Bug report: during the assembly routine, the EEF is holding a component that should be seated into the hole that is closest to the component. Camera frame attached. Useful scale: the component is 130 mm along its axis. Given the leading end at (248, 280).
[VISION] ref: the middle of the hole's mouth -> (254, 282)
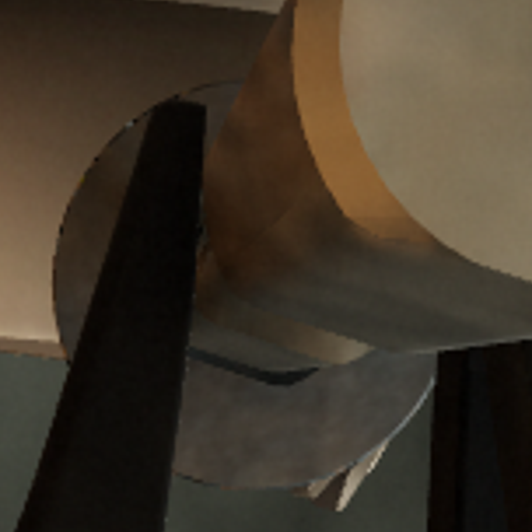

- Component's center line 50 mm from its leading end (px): (305, 240)
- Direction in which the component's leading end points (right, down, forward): [-0.13, 0.23, 0.96]
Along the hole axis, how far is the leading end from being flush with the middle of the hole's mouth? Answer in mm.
Can't tell exactly from nearly end-on: about 0 to 14 mm. A look from the side would settle it.
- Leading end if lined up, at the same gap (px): (253, 283)
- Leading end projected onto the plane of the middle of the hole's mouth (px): (250, 279)
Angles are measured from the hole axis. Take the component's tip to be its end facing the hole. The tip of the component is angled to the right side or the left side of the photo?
It is angled to the left side.
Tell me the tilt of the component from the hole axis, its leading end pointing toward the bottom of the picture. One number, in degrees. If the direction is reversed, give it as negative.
7
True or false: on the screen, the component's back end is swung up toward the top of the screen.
True
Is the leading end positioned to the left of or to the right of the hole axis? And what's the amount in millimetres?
0 mm
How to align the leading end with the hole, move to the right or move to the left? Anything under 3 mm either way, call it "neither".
neither
